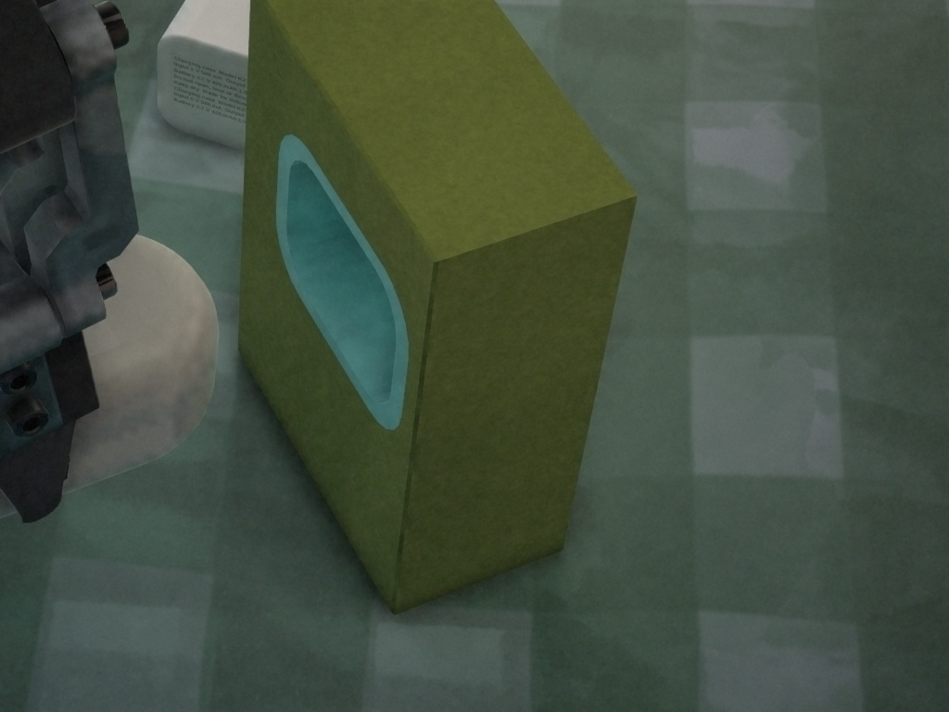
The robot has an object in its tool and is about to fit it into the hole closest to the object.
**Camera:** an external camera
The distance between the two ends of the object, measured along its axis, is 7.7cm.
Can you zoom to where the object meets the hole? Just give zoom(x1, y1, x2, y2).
zoom(110, 0, 700, 590)
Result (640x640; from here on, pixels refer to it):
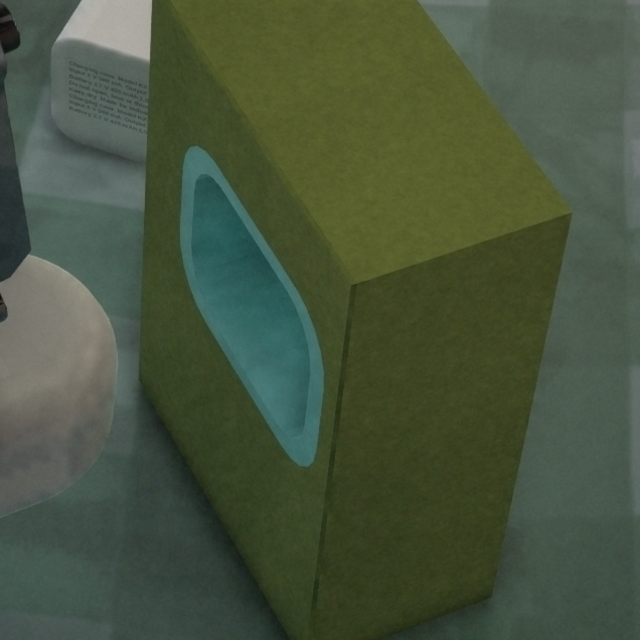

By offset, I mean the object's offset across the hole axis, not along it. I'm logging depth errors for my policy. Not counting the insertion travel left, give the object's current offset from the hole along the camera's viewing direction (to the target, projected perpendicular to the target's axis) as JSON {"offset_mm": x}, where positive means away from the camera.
{"offset_mm": -28.6}

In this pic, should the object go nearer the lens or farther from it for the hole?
Farther

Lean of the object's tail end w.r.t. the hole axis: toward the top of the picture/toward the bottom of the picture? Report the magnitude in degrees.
Down, 1°

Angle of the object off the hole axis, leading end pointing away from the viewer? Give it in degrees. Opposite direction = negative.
+5
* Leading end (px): (100, 340)
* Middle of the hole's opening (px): (248, 306)
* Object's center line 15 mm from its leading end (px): (9, 372)
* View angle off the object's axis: 70°
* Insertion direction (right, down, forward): [0.88, -0.31, 0.36]
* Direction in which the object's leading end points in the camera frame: [0.84, -0.32, 0.43]
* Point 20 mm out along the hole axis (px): (135, 343)
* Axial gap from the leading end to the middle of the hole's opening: 33.3 mm
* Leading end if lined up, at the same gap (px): (58, 368)
